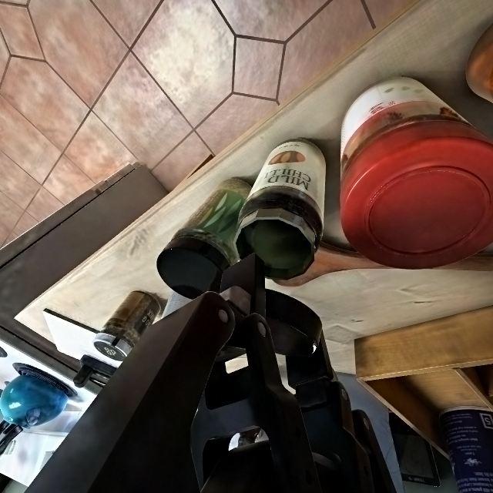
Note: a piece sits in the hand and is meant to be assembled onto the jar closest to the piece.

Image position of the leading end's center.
(273, 313)
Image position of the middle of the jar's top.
(272, 251)
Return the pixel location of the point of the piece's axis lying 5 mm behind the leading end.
(270, 322)
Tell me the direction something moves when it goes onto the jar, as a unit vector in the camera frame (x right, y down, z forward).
[0.25, -0.62, 0.74]
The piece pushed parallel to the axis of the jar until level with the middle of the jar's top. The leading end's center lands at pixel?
(279, 282)
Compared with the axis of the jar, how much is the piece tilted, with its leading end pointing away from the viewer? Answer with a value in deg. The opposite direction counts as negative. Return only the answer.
-11.9
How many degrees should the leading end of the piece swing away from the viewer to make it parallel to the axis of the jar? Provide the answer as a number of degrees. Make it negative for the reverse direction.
11.9
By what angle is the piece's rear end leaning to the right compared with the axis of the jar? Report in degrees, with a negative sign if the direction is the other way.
-4.7
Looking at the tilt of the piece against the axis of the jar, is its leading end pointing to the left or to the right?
right
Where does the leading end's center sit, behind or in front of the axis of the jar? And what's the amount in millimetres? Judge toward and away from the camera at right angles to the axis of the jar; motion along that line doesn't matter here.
behind, 22.2 mm
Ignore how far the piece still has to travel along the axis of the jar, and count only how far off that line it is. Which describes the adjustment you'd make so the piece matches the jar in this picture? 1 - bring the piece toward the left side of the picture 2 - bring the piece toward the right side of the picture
1
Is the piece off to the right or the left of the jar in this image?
The right
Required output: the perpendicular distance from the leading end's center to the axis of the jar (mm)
23.5 mm
